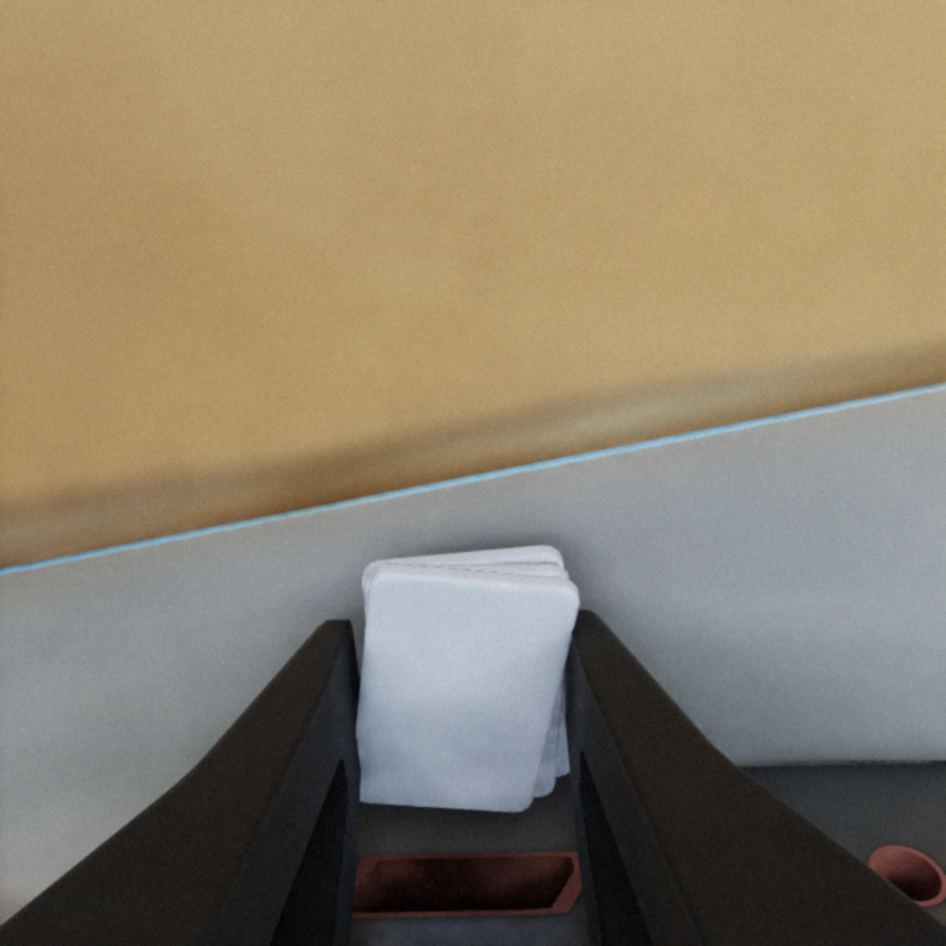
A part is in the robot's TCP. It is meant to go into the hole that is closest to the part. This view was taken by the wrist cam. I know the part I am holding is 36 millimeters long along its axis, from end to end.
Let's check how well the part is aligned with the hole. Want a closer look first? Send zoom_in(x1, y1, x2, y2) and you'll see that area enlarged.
zoom_in(150, 396, 700, 946)
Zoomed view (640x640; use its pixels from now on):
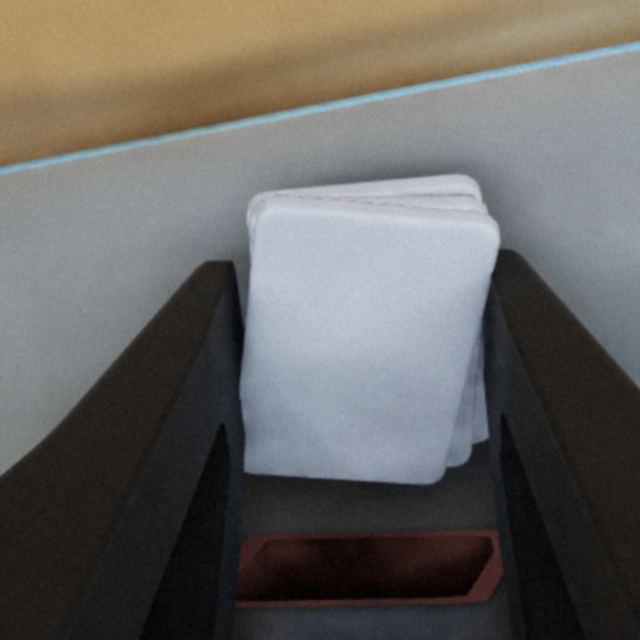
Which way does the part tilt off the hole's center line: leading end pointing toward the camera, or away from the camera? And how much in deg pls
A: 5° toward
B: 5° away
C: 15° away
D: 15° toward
B
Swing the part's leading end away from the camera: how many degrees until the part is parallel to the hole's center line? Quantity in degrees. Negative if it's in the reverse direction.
-5
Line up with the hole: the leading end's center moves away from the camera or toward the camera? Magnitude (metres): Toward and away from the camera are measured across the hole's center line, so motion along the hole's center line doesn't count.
toward, 0.0059 m
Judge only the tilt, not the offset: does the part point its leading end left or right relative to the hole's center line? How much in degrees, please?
0°
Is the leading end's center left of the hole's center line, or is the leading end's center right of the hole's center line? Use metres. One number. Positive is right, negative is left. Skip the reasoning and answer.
+0.0003
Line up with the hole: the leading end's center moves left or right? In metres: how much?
left, 0.0003 m
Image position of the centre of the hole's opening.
[363, 567]
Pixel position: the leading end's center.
[367, 465]
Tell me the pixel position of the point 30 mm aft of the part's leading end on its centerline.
[369, 236]
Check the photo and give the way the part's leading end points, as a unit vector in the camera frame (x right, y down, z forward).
[-0.01, 0.85, 0.52]
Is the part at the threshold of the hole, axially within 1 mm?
no
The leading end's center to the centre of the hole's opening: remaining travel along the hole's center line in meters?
0.0079 m
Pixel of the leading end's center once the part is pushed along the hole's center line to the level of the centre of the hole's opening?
[366, 521]
